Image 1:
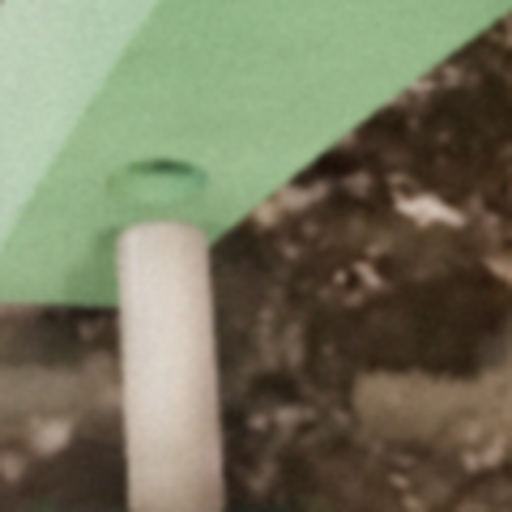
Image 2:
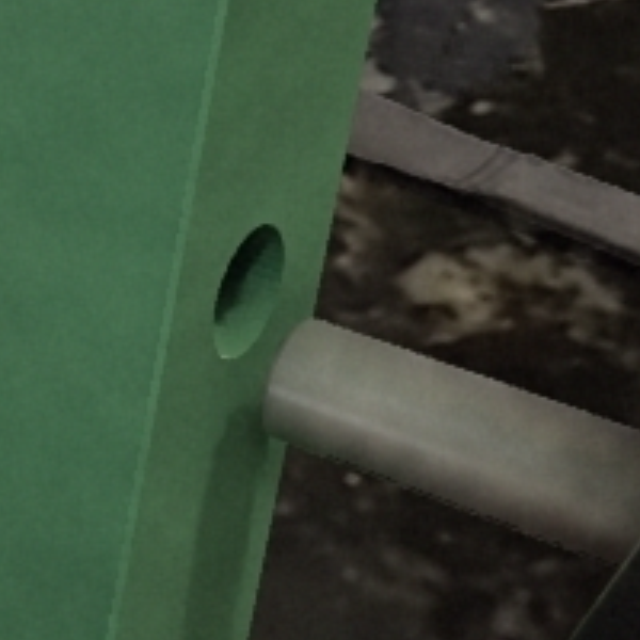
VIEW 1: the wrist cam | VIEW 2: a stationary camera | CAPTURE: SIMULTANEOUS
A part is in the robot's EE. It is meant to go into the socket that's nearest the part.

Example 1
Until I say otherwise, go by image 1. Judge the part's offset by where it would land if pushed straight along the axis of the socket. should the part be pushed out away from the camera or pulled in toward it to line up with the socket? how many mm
pulled in toward the camera, 7 mm
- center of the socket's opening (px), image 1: (156,182)
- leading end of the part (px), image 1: (161,233)
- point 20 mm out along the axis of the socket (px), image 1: (167,353)
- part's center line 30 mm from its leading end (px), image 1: (175,487)
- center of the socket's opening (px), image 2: (249,291)
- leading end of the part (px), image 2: (286,375)
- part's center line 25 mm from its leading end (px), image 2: (574,479)
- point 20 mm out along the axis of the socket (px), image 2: (480,370)
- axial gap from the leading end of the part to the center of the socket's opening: 3 mm
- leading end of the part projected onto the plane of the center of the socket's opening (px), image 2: (252,362)
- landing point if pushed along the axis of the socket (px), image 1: (160,209)
